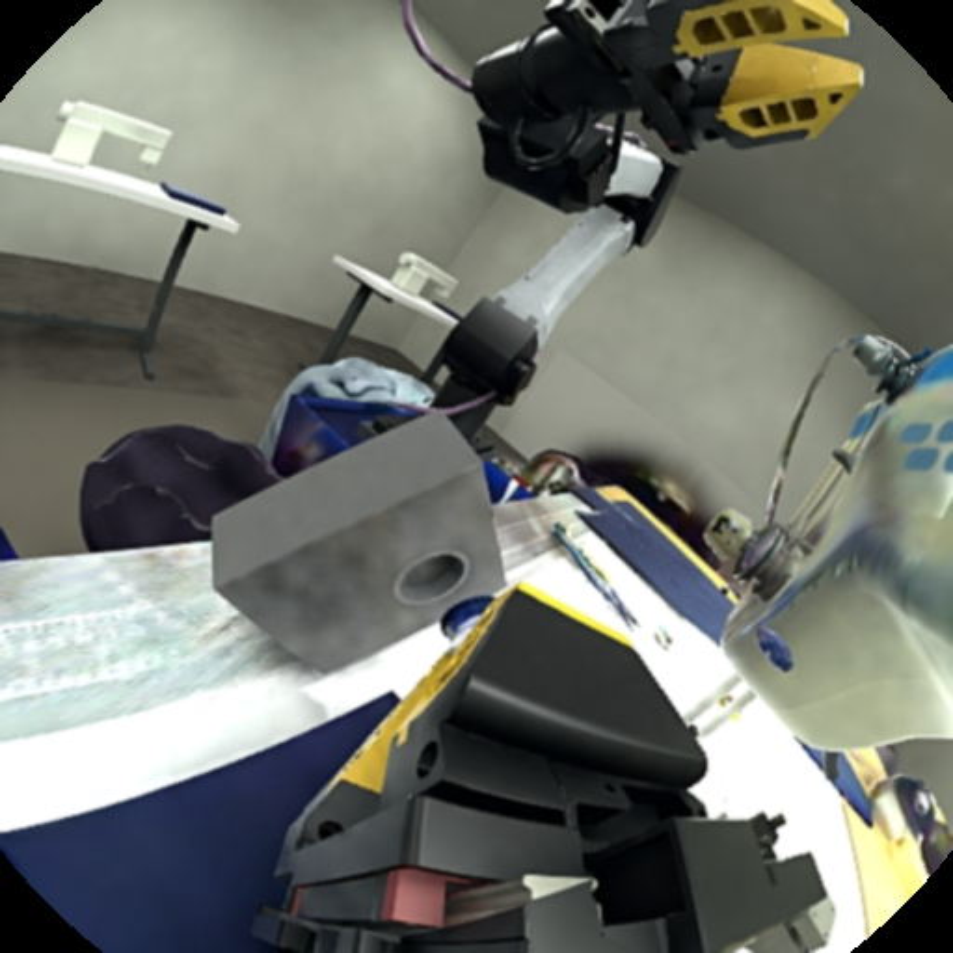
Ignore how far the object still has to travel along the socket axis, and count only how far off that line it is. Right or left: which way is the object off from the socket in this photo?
It's off to the right.
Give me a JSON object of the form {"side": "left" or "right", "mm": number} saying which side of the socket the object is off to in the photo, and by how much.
{"side": "right", "mm": 5.7}
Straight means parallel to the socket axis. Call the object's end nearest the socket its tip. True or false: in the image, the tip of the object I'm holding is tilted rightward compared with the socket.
True
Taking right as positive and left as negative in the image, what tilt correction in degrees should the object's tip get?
-7°
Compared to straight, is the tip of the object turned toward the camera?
No
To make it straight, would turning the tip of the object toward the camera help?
Yes
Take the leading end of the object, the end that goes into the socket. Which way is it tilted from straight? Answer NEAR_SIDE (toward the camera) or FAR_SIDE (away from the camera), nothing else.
FAR_SIDE
